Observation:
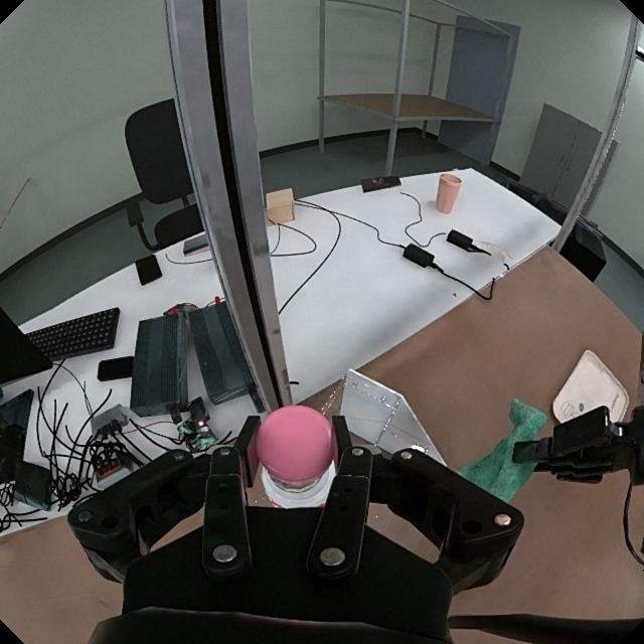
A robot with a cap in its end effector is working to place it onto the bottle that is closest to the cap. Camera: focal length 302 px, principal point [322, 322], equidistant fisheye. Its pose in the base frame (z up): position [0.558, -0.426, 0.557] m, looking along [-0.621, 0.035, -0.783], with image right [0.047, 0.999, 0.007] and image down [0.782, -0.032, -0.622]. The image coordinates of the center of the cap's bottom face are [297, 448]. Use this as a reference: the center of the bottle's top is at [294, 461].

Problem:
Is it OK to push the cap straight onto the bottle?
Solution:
Not yet. Tilt the cap's top 2° toward the top of the picture, pivoting on its leading end. Shift the cap 3 mm left and 4 mm toward the bottom of the picture. Then guide it straight on.

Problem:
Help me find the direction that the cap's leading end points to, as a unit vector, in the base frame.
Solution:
[-0.04, -0.01, -1.00]

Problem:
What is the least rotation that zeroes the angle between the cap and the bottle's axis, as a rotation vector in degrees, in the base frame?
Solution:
[0, -2, 0]

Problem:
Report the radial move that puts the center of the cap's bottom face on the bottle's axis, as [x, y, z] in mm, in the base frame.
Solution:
[3.7, -3.0, 0.0]

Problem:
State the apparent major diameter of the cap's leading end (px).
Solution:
75 px

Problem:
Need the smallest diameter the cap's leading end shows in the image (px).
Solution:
71 px

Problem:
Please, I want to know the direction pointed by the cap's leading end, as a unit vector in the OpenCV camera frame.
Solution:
[-0.02, 0.59, 0.81]

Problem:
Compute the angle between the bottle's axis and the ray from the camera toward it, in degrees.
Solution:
13°

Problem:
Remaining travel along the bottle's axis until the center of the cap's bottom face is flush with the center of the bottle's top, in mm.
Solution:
Hard to tell when looking along the axis: roughly 10 to 29 mm. A look from the side would settle it.

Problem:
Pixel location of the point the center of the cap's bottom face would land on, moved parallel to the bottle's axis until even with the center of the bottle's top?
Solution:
[299, 455]
